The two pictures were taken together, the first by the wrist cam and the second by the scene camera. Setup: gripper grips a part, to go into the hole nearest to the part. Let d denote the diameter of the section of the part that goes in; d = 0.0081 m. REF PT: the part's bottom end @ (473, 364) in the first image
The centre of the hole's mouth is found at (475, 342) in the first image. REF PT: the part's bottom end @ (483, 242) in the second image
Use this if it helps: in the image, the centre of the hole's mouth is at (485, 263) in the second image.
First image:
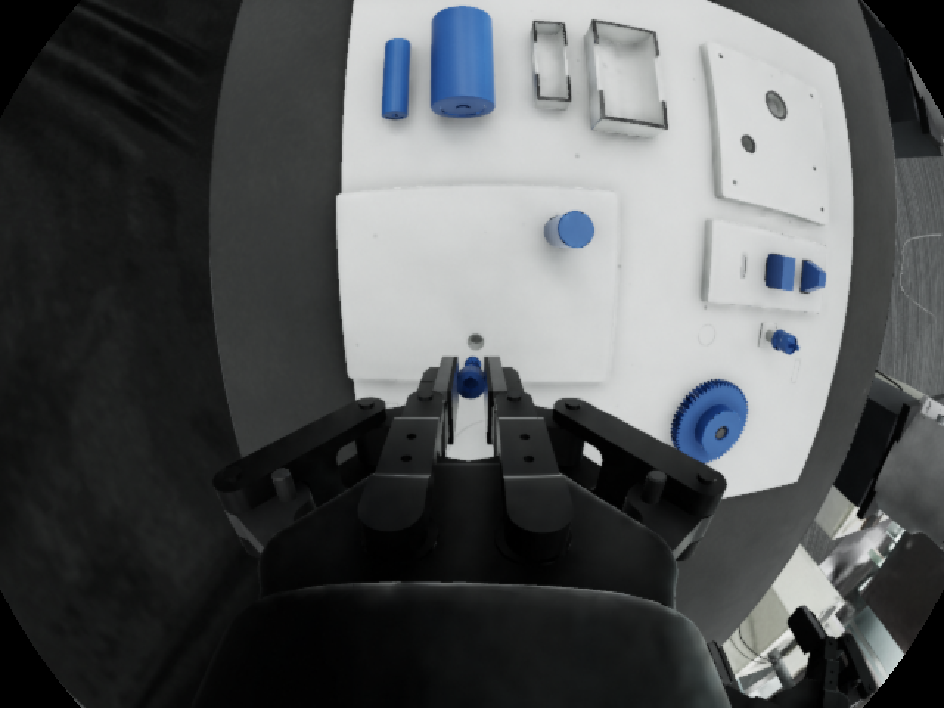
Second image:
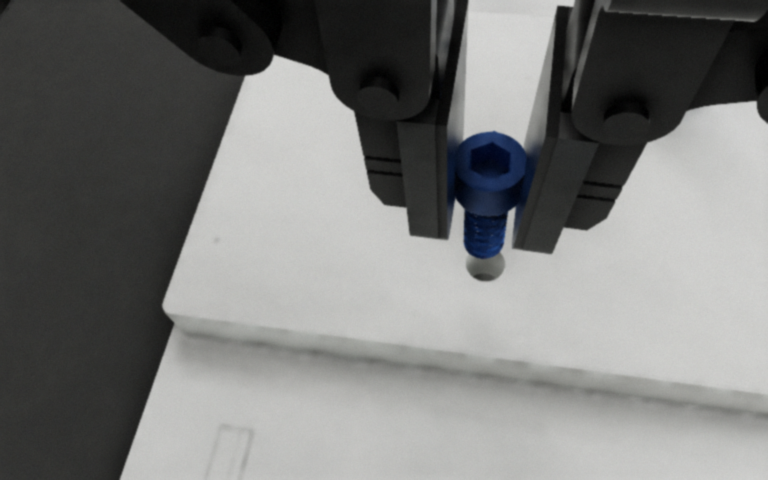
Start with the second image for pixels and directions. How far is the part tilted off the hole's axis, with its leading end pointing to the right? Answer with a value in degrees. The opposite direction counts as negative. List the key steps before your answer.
Leading end at (483, 242)
20 mm back along its center line: (487, 187)
If it were straight, that would be at (486, 188)
The difference has a component of 1.3 px to the right
At about 5.66 px/mm, that's 1.3 / 5.66 = 0.2 mm
Its back end leans asin(0.2 / 20) = 1° that way, so its leading end points to the left
Final answer: -1

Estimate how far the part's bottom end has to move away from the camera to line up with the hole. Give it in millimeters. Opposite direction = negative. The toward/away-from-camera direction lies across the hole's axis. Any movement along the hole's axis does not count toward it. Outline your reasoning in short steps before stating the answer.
The second image: leading end at (483, 242), hole at (485, 263)
The first image: leading end at (473, 364), hole at (475, 342)
Let g be the gap along the axis, d the offset away from the second image's camera, and s the offset to the right in the second image
s ≈ -0.7 mm
In the second image it looks 4.2 mm out along the axis: 0.46 g + 0.89 d = 4.2
In the first image it looks 10.8 mm out along the axis: 0.27 g - 0.94 d - 0.2 s = 10.8
Solving: g = 20.0 mm, d = -5.6 mm
Final answer: 5.6
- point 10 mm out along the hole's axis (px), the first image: (474, 347)
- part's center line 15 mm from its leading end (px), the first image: (471, 374)
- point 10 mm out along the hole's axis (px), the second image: (486, 242)
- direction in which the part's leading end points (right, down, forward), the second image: [0.09, 0.50, 0.86]
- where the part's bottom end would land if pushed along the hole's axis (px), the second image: (481, 285)
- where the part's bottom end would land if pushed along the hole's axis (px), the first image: (474, 352)
